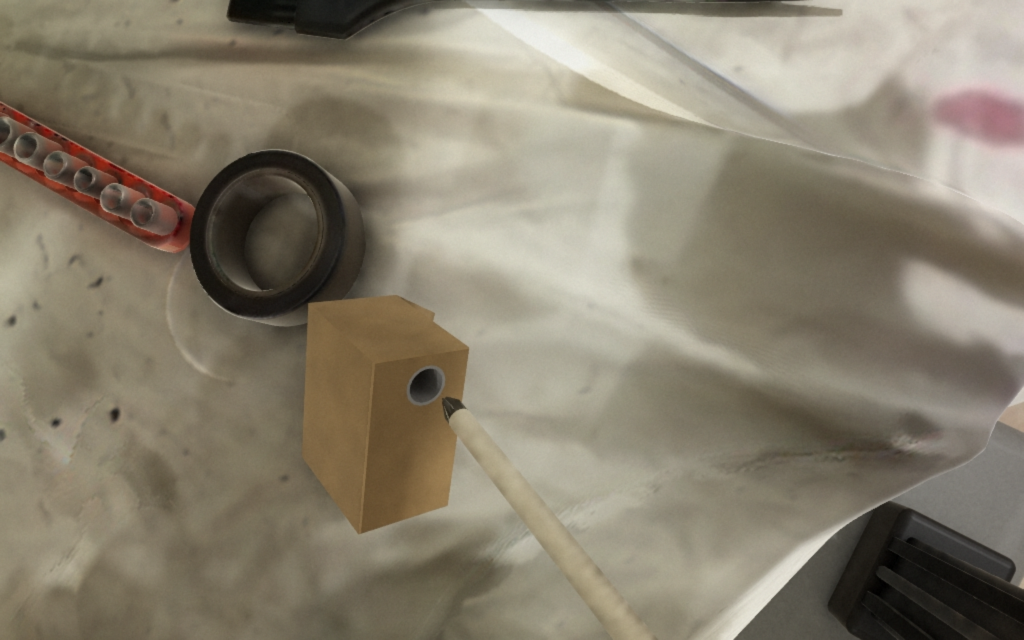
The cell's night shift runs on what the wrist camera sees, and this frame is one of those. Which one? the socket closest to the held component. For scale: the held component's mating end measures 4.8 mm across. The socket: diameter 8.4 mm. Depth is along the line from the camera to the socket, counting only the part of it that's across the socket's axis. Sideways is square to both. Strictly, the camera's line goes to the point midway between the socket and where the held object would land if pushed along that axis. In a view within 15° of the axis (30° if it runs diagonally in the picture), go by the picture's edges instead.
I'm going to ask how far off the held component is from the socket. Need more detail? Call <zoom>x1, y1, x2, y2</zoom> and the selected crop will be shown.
<zoom>330, 290, 550, 510</zoom>
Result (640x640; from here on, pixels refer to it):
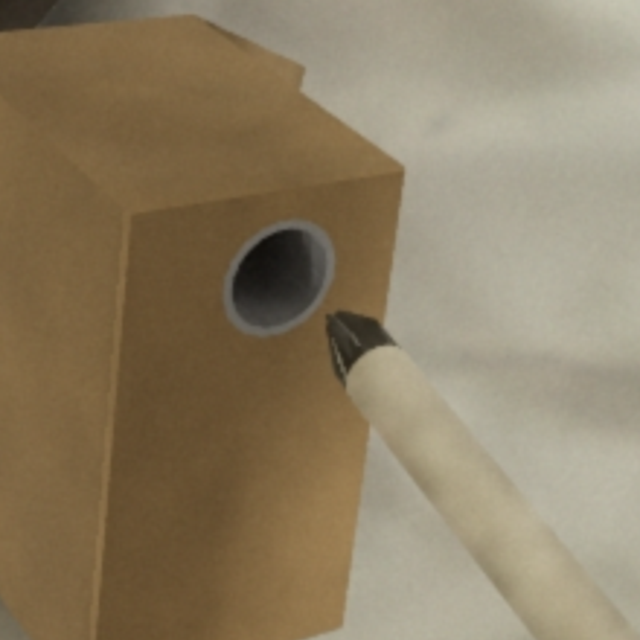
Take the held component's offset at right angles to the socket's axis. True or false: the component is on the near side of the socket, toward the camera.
True
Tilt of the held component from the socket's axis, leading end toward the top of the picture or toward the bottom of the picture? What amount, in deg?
Up, 7°
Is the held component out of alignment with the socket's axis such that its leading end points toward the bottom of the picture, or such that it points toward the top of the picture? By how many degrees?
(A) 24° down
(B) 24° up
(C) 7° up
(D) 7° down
C
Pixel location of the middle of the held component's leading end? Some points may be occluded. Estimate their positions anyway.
(333, 318)
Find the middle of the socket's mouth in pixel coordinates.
(280, 278)
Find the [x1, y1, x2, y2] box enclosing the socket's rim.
[231, 228, 327, 327]
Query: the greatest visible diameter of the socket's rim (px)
110 px
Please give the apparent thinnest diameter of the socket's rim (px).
81 px
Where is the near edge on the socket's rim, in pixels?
(248, 251)
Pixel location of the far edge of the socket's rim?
(310, 304)
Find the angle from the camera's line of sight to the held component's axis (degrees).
44°
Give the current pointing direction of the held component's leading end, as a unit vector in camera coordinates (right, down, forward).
[-0.51, -0.46, 0.73]
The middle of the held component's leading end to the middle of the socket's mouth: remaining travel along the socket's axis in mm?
13.2 mm
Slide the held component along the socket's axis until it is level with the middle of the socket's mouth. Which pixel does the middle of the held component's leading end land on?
(240, 238)
